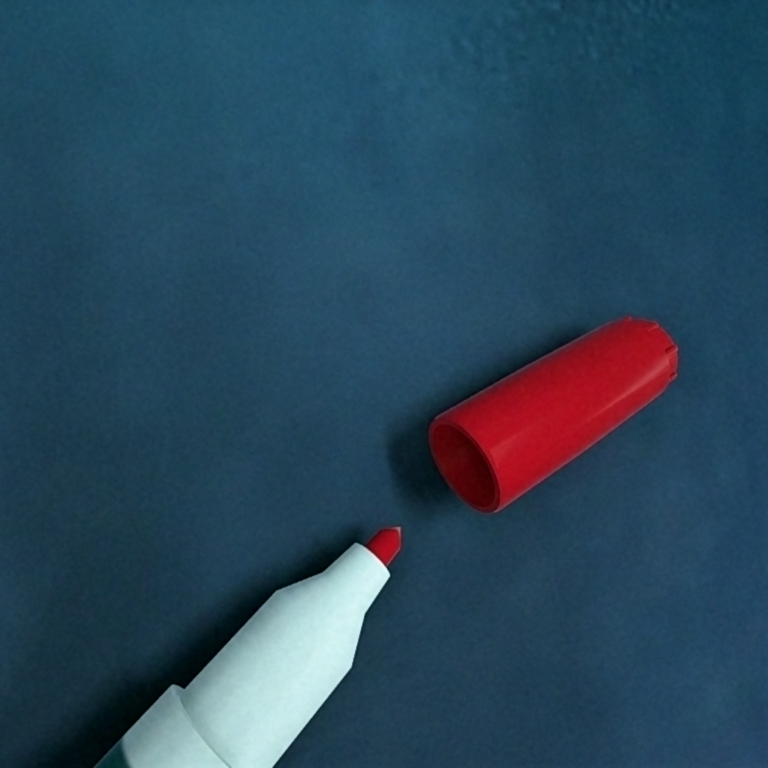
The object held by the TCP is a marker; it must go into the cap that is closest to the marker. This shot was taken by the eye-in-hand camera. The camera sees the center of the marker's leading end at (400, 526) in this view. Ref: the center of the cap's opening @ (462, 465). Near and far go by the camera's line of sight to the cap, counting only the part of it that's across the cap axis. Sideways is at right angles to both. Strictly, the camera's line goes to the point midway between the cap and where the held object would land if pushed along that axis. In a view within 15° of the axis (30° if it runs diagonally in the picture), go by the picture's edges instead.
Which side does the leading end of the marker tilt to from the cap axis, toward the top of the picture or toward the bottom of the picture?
Up
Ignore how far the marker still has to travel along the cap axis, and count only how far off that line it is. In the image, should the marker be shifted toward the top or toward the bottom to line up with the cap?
Toward the top
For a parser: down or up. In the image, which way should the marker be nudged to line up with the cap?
up
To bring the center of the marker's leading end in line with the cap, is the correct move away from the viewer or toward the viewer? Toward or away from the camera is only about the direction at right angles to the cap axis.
Toward
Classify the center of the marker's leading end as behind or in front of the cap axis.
Behind
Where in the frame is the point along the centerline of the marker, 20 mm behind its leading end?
(304, 637)
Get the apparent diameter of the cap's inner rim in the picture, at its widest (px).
95
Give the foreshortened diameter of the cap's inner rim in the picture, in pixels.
41
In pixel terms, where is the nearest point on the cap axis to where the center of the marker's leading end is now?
(397, 506)
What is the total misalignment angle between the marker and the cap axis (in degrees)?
15.4
